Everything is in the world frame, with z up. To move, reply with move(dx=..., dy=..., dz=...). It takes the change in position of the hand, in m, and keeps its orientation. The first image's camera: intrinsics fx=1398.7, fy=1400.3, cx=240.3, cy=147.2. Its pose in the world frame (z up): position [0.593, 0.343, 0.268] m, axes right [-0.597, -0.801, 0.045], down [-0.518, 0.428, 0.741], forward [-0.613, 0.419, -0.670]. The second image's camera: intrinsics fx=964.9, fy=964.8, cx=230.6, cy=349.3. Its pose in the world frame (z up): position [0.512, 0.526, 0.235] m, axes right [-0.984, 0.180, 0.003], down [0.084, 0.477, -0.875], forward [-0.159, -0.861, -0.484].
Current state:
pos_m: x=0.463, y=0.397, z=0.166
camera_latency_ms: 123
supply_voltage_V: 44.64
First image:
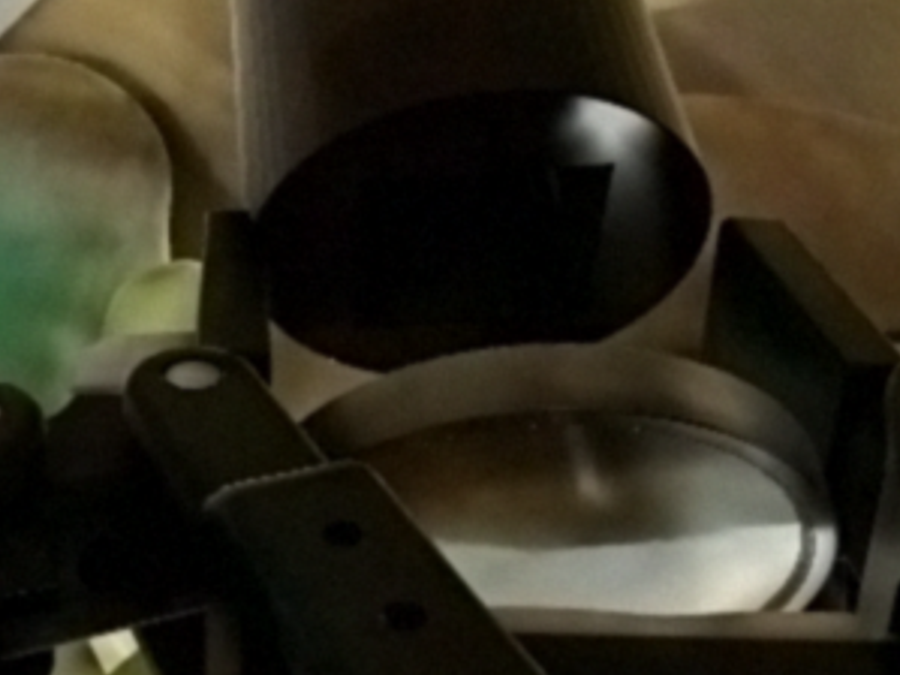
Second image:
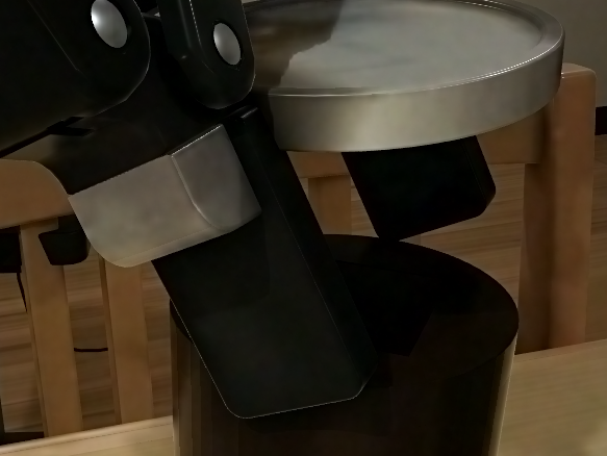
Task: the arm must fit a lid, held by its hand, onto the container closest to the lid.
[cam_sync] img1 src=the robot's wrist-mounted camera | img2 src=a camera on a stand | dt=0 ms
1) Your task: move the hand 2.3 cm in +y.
move(dx=0.000, dy=0.023, dz=0.000)
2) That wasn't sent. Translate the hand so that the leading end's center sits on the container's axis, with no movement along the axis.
move(dx=-0.001, dy=0.000, dz=0.000)
